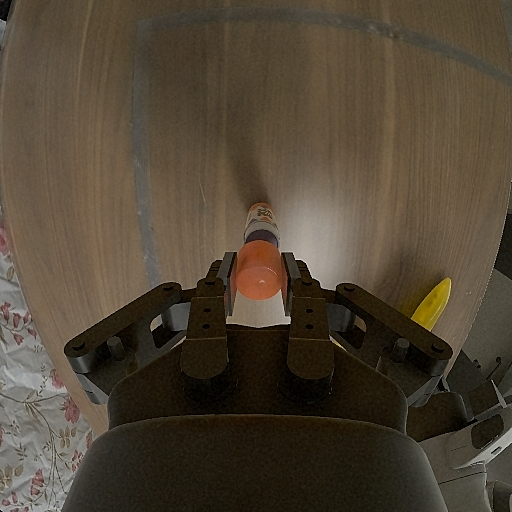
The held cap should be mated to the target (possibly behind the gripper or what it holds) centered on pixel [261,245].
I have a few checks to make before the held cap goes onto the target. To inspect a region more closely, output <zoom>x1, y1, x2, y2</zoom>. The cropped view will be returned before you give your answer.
<zoom>210, 210, 310, 310</zoom>
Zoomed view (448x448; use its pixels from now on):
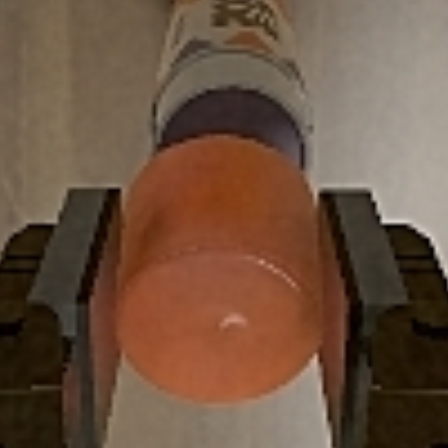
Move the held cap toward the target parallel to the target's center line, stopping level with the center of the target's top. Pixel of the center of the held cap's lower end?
(221, 178)
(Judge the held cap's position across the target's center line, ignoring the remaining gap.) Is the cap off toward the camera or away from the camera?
away from the camera
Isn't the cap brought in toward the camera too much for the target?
No
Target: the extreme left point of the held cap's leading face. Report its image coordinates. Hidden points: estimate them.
(124, 218)
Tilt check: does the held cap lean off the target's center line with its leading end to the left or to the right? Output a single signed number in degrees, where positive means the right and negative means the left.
0
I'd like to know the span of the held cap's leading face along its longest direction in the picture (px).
193
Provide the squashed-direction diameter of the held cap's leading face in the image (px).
159
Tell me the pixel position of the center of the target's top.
(231, 159)
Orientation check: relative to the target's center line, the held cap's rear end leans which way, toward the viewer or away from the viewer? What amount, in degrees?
12° away
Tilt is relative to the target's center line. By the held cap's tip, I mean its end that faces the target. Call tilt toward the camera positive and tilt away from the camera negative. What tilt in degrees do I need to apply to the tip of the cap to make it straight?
-12°
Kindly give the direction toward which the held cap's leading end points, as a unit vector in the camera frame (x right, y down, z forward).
[0.02, -0.55, 0.83]
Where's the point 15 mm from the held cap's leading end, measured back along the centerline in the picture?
(219, 283)
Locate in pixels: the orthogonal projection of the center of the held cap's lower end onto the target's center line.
(231, 197)
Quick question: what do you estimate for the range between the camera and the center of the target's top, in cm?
18.2 cm
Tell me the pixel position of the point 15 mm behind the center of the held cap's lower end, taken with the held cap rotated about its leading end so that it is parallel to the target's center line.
(220, 262)
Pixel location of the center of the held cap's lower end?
(220, 218)
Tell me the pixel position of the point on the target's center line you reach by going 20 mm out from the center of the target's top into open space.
(231, 207)
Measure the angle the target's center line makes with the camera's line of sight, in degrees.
19
